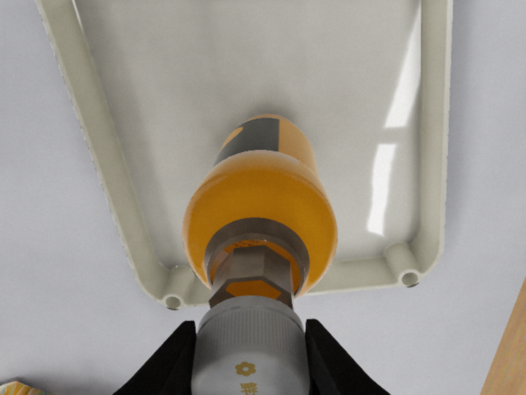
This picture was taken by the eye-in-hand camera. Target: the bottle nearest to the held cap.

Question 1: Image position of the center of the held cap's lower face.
[250, 335]

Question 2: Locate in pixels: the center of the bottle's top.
[251, 310]

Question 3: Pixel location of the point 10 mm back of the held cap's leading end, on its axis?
[250, 364]

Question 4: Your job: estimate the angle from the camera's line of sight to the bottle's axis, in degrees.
41

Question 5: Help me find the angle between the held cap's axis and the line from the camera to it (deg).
47

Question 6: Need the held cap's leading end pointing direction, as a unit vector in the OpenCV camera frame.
[-0.02, -0.47, 0.88]

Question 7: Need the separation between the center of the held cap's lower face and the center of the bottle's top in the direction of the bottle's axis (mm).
4

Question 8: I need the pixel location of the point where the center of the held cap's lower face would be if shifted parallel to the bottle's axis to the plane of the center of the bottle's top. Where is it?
[251, 327]

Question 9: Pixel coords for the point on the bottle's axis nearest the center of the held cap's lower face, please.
[251, 319]

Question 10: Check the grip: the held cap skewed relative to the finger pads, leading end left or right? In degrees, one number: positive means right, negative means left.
0

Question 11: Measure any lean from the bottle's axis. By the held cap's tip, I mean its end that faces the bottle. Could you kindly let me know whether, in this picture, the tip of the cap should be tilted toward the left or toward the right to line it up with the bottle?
The tip should be tilted toward the right.

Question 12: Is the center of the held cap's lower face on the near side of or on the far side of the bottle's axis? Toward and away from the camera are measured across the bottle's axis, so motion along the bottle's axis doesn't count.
far side

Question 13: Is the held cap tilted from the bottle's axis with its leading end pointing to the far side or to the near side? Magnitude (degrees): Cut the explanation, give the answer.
2° to the near side

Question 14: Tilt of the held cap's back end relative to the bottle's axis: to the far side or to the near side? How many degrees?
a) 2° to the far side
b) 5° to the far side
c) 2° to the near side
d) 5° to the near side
a
